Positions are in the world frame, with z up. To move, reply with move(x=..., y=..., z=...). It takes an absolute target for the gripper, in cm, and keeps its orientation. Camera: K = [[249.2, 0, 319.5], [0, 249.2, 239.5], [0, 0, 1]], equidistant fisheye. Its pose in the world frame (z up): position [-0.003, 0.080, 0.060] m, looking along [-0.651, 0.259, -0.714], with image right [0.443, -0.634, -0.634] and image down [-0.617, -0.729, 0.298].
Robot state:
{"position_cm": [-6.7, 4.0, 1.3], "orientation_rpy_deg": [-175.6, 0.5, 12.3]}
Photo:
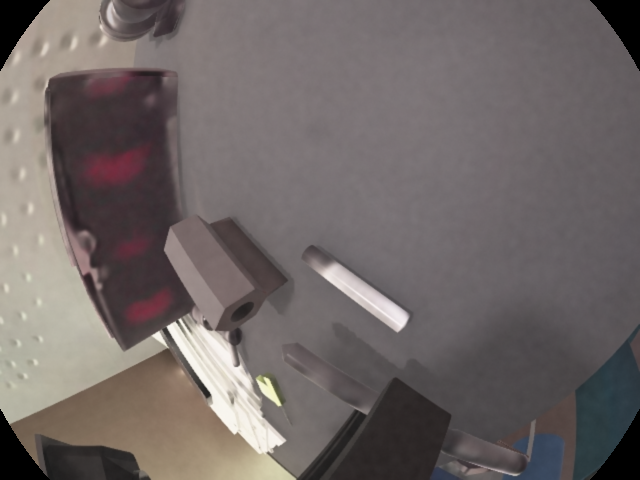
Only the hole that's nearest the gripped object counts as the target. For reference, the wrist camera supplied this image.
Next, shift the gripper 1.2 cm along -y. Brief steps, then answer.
Now at [-6.7, 4.0, 1.3]
Move by [0.0, -1.2, 0.0]
x: -6.7 + 0.0 = -6.7
y: 4.0 - 1.2 = 2.8
z: 1.3 + 0.0 = 1.3
Final answer: move(x=-6.7, y=2.8, z=1.3)

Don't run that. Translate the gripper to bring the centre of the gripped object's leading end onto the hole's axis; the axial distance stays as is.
move(x=-7.7, y=3.8, z=1.1)
